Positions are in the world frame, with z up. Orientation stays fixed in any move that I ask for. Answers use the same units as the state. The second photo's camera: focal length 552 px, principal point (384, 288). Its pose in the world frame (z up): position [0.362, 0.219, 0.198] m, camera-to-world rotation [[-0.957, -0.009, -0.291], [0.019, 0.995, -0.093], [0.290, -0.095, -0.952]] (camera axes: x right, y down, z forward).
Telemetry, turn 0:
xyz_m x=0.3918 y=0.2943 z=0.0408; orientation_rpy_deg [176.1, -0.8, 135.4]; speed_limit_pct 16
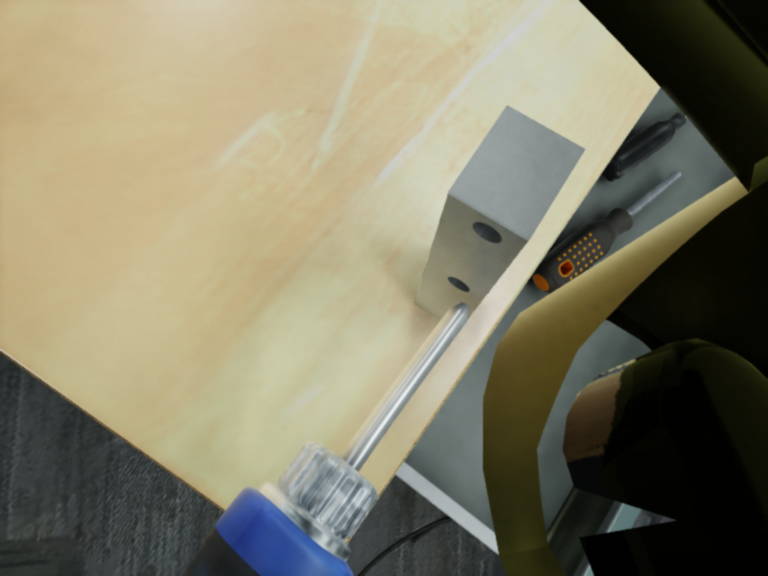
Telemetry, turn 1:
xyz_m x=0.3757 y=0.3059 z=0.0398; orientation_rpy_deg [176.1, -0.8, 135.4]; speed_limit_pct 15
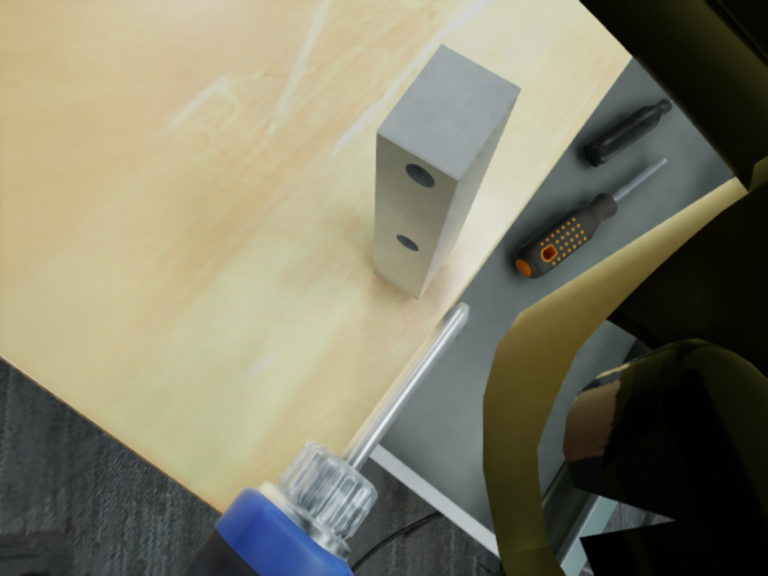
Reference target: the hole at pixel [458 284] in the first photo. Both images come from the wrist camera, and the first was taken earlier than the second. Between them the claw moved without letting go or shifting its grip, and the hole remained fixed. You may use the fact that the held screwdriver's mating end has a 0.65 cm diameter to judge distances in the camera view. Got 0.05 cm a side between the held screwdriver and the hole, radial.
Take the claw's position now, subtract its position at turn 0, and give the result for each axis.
x=-0.0161 y=0.0116 z=-0.0010
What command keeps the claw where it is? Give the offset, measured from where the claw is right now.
x=0.0000 y=0.0000 z=0.0000
